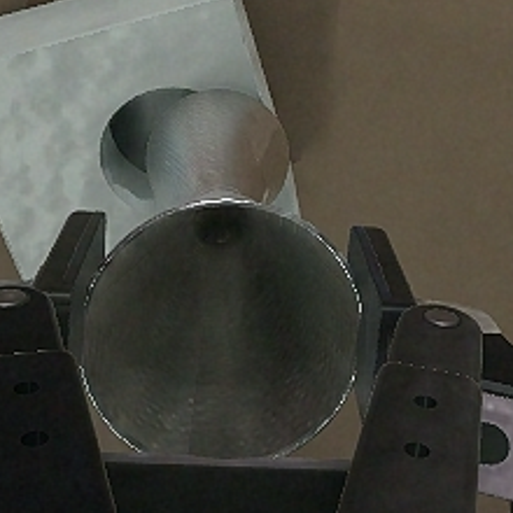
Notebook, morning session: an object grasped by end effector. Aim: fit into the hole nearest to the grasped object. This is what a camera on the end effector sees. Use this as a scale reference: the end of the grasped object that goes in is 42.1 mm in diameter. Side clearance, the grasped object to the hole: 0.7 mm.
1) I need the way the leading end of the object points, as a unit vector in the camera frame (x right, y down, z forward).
[-0.11, -0.13, 0.98]
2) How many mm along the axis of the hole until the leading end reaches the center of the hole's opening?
4.6 mm
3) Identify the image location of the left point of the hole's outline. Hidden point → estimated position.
(99, 152)
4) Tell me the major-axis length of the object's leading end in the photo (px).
144 px
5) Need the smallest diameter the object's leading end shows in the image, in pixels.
138 px
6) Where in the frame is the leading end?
(218, 158)
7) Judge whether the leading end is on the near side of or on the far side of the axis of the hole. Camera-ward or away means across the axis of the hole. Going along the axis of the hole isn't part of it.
Near side
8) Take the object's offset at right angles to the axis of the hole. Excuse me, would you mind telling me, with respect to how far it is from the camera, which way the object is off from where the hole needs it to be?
Too near the camera
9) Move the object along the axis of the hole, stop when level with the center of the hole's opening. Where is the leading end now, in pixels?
(218, 151)
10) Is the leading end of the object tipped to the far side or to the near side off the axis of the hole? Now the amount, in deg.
Far side, 12°
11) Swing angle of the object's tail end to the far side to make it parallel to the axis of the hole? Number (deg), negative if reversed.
12
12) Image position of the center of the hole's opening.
(173, 154)
